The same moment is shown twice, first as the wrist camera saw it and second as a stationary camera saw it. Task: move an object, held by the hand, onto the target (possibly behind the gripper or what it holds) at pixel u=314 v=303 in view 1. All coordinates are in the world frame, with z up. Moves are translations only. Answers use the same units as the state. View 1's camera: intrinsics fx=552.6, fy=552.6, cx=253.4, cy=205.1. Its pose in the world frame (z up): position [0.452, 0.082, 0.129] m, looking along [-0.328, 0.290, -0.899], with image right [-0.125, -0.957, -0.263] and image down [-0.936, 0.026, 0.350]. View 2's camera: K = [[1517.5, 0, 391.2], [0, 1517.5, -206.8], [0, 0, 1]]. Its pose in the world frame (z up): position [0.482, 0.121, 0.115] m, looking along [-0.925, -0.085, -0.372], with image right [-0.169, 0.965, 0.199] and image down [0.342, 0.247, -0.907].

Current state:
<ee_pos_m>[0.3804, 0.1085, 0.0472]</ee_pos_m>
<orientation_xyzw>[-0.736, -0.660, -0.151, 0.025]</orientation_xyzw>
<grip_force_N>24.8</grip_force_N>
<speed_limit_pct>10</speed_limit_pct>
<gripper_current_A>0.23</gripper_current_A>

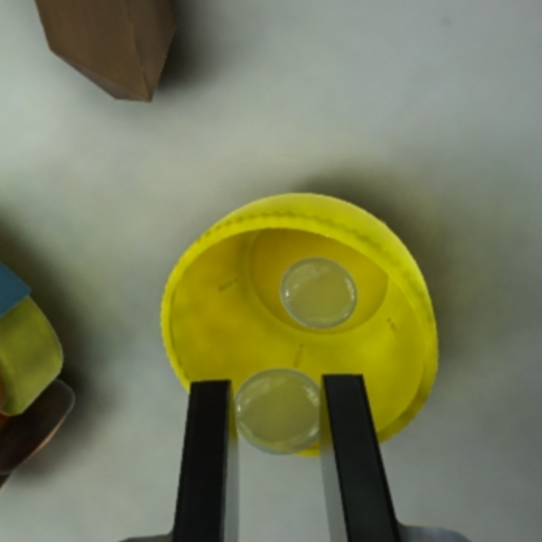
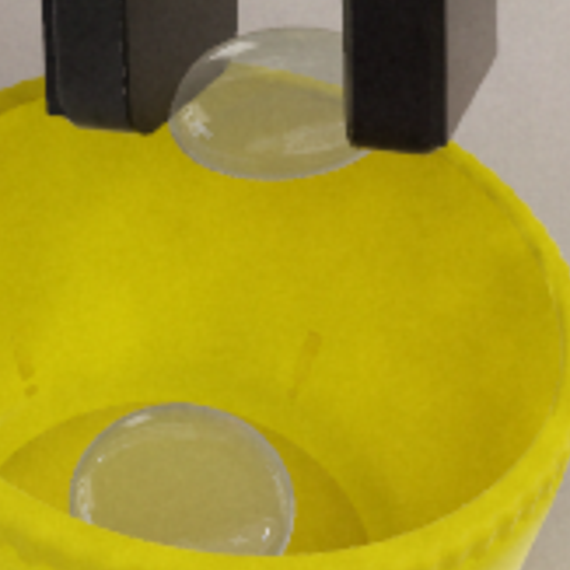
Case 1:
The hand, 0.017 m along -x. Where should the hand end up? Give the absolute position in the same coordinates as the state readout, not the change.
[0.3634, 0.1085, 0.0472]

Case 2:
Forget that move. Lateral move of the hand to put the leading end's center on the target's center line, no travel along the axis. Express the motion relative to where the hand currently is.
[0.0032, -0.0018, 0.0000]
